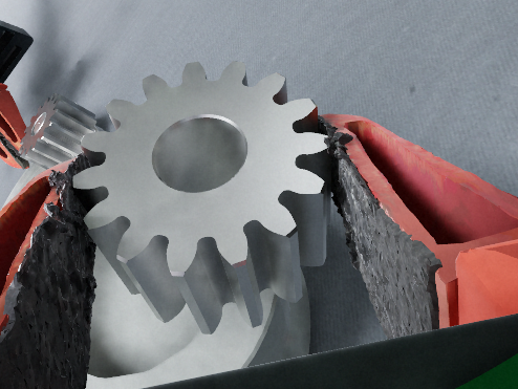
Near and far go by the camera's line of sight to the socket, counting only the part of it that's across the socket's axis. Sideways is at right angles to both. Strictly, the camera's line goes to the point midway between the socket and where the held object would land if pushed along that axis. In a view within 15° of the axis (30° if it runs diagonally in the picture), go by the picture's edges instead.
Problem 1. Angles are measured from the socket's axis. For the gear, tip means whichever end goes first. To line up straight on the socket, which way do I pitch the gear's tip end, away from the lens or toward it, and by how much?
Toward the lens, 2°
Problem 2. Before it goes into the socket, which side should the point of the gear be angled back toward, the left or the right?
It should be angled back toward the right.
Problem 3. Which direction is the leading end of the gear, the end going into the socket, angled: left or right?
left
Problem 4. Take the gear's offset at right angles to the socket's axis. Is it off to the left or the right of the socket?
right
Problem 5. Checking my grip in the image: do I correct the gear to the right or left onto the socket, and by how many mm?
Left, 22.4 mm
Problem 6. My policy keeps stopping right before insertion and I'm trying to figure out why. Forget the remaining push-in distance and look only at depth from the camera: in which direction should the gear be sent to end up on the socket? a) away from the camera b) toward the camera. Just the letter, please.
a
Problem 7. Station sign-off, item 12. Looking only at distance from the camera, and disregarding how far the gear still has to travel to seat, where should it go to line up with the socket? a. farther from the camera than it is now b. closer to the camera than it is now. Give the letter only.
a
